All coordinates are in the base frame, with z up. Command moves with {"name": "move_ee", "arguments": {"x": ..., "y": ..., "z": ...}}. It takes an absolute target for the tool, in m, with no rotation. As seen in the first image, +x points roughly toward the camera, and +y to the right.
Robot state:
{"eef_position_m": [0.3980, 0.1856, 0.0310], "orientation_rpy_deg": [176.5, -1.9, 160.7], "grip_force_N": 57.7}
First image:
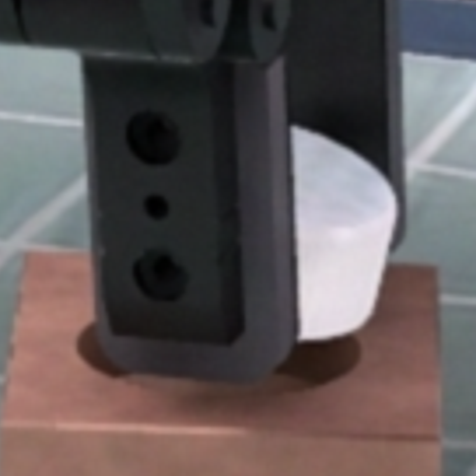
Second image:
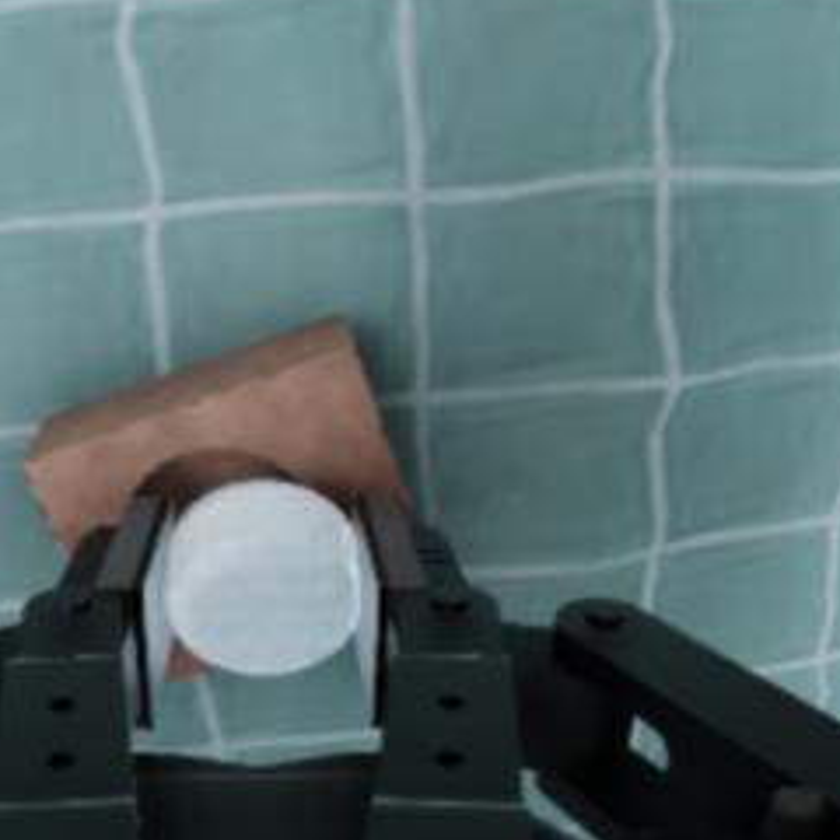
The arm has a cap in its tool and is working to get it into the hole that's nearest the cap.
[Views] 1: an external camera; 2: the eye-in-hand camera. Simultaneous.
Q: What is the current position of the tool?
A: [0.3980, 0.1856, 0.0310]

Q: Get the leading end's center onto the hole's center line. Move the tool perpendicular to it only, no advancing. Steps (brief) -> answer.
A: Now at [0.3980, 0.1856, 0.0310]
Move by [0.0067, -0.0025, 0.0000]
x: 0.3980 + 0.0067 = 0.4047
y: 0.1856 - 0.0025 = 0.1831
z: 0.0310 + 0.0000 = 0.0310
Answer: {"name": "move_ee", "arguments": {"x": 0.4047, "y": 0.1831, "z": 0.0310}}
